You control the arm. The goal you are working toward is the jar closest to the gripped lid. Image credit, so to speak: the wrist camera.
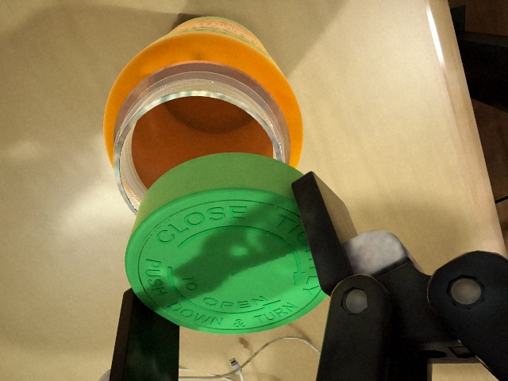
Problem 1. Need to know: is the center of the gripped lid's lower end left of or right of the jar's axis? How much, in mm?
right, 13.6 mm

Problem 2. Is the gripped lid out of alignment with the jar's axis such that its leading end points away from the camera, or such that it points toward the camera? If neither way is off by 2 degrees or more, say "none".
toward

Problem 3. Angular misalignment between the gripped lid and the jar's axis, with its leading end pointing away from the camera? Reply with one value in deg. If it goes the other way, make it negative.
-10

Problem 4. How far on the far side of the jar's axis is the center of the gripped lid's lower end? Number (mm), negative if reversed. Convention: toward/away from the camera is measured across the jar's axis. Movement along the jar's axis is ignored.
18.0

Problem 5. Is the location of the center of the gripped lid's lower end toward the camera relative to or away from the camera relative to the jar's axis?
away
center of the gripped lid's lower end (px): [234, 235]
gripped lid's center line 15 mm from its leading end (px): [234, 266]
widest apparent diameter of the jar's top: 171 px
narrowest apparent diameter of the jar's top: 152 px
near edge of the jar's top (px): [202, 89]
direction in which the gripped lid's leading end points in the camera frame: [-0.04, -0.60, 0.80]
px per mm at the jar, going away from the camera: 2.5
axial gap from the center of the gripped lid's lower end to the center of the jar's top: 11.5 mm
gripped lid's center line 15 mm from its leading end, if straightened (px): [235, 260]
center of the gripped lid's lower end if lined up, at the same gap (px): [197, 189]
